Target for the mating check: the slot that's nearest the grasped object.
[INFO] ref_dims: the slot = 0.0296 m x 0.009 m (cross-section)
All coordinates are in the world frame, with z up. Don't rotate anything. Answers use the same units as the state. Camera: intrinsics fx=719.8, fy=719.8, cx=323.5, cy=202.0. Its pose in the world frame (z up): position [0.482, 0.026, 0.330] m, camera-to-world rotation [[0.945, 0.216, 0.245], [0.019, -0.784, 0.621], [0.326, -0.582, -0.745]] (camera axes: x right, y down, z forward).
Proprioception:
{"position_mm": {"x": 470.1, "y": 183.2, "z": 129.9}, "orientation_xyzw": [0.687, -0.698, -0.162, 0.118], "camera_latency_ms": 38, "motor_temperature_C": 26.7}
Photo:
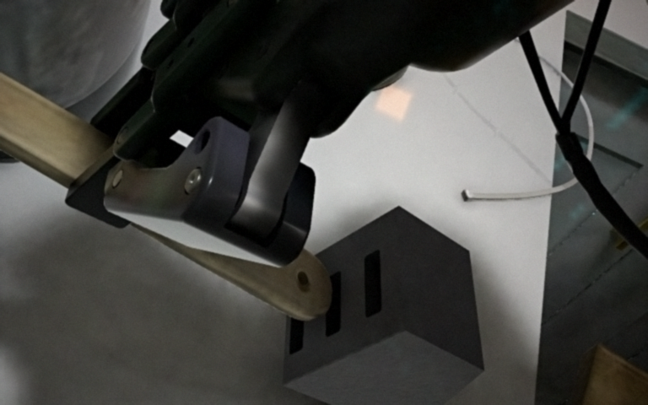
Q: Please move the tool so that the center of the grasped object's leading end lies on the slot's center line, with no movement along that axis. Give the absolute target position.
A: {"x": 469.9, "y": 183.1, "z": 129.5}
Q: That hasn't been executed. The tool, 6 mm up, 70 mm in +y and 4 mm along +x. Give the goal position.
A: {"x": 474.1, "y": 253.2, "z": 135.9}
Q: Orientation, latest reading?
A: [0.687, -0.698, -0.162, 0.118]
